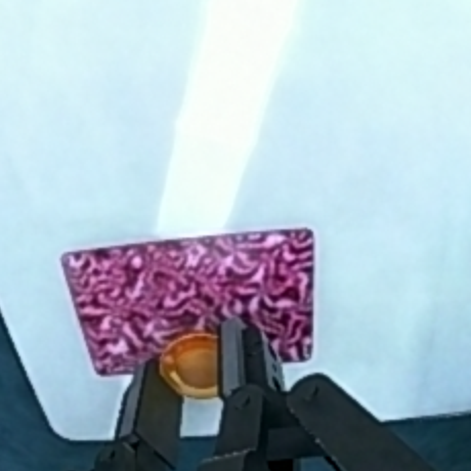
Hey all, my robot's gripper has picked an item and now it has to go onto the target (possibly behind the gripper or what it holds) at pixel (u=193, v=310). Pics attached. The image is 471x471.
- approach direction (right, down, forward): [0.04, -0.61, 0.79]
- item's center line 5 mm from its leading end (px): (201, 370)
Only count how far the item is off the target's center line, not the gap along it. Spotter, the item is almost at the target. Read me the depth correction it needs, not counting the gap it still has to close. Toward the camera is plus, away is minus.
+14.2 mm
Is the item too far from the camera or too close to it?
Too far from the camera, by 14.2 mm.
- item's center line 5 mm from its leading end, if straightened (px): (201, 370)
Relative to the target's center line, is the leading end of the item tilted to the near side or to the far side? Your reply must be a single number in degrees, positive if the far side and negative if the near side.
-1
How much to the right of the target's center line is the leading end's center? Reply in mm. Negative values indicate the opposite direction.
4.2
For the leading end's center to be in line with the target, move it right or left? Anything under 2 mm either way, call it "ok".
left
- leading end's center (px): (202, 361)
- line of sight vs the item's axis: 40 degrees
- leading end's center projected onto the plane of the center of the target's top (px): (202, 342)
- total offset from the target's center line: 14.9 mm
